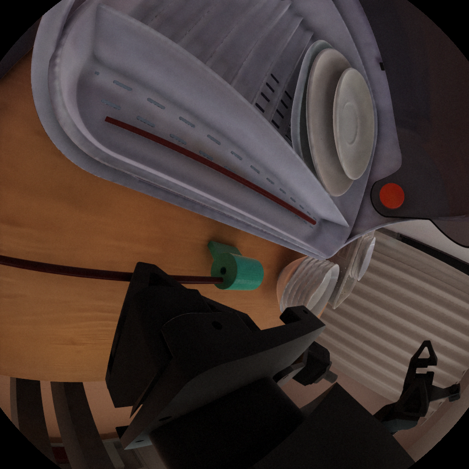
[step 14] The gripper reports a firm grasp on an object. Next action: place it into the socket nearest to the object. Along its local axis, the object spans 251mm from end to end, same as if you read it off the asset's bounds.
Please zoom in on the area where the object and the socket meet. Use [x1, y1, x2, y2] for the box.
[150, 240, 250, 340]
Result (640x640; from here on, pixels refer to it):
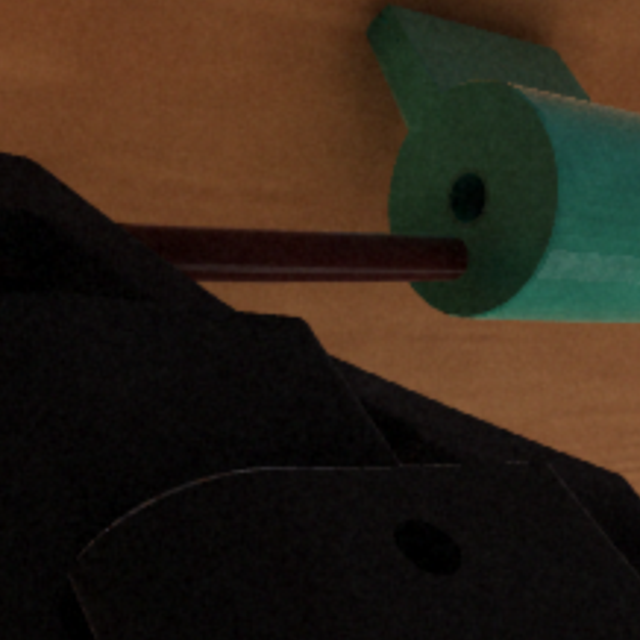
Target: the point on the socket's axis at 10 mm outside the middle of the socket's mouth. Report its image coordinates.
(417, 190)
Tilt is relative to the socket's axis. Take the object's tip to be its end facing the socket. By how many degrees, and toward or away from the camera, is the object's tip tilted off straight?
4 degrees, away from the camera.
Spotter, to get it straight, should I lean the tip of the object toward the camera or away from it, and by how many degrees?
Toward the camera, 4°
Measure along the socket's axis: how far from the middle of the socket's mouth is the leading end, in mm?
4.3 mm
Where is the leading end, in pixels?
(451, 257)
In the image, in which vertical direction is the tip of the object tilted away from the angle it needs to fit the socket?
Up
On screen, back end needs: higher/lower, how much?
Higher, 3°
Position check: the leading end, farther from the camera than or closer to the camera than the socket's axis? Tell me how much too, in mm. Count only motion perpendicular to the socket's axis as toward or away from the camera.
2.4 mm closer
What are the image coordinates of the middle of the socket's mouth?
(467, 197)
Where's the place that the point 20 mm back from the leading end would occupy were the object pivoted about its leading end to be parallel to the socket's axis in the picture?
(343, 247)
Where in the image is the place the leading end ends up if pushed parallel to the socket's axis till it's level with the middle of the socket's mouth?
(472, 259)
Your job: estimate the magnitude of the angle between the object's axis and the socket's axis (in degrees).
5
